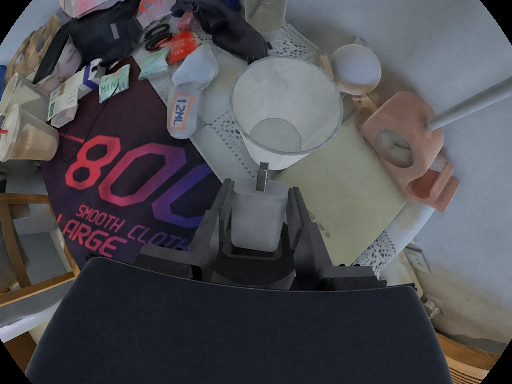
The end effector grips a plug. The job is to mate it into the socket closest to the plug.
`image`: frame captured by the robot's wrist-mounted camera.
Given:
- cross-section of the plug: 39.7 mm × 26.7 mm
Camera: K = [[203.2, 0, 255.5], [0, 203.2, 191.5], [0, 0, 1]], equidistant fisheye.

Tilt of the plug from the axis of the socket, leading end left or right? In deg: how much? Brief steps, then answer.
Leading end at (255, 239)
50 mm back along its center line: (260, 191)
If it were straight, that would be at (259, 191)
The difference has a component of 1.3 px right
At about 1.38 px/mm, that's 1.3 / 1.38 = 0.9 mm
Its rear end leans asin(0.9 / 50) = 1° that way, so its leading end points left
Final answer: left, 1°
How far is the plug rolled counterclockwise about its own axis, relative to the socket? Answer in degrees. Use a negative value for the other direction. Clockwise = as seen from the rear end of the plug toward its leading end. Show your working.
Across its leading end, its midline runs from (233, 236) to (277, 243)
Matched to the socket, that would run from (233, 237) to (277, 241)
So it's rolled about 5° clockwise
Final answer: -5
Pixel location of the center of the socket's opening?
(253, 242)
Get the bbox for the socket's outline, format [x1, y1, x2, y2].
[225, 229, 278, 257]
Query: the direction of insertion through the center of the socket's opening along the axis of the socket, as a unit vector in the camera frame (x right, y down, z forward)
[-0.06, 0.84, 0.53]
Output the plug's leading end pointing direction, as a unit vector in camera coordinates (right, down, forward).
[-0.08, 0.85, 0.52]
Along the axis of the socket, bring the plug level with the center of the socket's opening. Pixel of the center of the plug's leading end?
(254, 244)
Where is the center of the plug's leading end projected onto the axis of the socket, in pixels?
(253, 238)
